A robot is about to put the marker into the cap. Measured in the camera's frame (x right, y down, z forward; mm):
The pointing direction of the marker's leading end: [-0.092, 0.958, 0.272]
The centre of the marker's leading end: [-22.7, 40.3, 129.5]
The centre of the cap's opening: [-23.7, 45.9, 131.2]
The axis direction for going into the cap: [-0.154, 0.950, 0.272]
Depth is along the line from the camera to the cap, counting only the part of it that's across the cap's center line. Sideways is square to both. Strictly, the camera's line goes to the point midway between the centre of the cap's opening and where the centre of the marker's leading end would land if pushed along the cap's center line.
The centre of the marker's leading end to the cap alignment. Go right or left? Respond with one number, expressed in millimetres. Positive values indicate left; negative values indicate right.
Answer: 0
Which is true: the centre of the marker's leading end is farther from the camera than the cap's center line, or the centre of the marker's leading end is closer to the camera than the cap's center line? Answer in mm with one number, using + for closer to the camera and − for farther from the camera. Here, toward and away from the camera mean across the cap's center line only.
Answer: 0
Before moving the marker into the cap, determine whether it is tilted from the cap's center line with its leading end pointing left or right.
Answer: Right
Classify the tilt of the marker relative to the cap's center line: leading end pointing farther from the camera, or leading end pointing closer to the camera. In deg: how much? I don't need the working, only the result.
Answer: 0°
